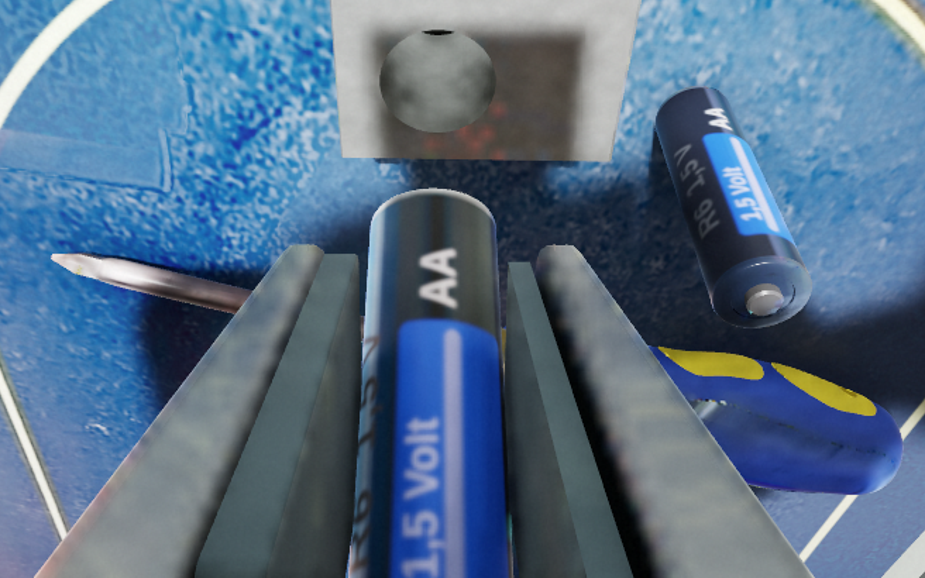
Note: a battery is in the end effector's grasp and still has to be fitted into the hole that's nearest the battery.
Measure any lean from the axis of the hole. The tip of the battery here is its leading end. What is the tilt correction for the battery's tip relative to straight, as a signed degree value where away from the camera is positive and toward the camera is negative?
+13°
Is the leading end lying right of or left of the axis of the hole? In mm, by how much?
0.4 mm left
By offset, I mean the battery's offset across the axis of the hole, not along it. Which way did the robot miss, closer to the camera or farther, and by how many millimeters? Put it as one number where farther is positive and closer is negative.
+2.5 mm
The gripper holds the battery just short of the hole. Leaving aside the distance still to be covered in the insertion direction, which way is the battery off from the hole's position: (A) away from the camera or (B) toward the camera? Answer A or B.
A
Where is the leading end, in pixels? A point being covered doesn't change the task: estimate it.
[433, 224]
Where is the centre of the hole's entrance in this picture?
[437, 83]
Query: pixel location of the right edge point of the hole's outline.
[496, 84]
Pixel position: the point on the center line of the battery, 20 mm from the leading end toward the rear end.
[432, 386]
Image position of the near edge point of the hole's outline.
[438, 29]
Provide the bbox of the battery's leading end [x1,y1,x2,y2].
[370, 184, 495, 259]
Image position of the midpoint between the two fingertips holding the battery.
[431, 357]
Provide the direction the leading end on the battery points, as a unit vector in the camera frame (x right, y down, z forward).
[0.01, -0.81, 0.59]
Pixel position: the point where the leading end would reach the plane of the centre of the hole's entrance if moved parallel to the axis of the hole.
[434, 99]
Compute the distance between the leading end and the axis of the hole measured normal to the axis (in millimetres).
2.5
